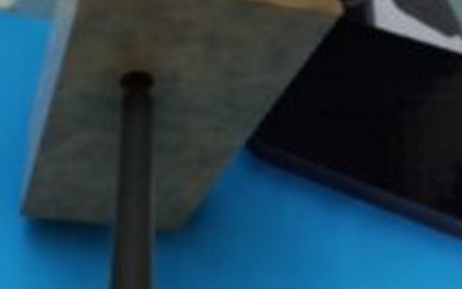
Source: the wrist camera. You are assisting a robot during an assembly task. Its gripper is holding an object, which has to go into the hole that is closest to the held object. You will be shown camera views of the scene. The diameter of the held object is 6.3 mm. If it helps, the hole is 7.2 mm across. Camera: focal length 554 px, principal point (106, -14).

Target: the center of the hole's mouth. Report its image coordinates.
(136, 82)
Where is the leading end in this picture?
(138, 90)
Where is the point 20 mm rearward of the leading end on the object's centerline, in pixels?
(135, 172)
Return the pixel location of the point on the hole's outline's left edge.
(118, 83)
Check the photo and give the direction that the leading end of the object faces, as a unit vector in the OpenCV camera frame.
[0.08, -0.55, 0.83]
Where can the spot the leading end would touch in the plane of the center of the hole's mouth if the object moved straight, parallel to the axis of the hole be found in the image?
(138, 88)
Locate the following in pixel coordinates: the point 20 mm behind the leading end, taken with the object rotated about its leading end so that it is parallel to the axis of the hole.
(143, 183)
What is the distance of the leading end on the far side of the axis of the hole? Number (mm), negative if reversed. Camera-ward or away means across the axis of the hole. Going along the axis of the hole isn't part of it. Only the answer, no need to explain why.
2
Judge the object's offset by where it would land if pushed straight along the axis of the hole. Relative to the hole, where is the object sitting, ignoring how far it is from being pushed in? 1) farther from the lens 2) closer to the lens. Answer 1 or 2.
1
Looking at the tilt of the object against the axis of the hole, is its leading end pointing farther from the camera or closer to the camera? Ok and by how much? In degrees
10 degrees farther
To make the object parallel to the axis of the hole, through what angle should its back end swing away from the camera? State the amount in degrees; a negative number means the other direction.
10
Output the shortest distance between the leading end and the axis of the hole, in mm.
2
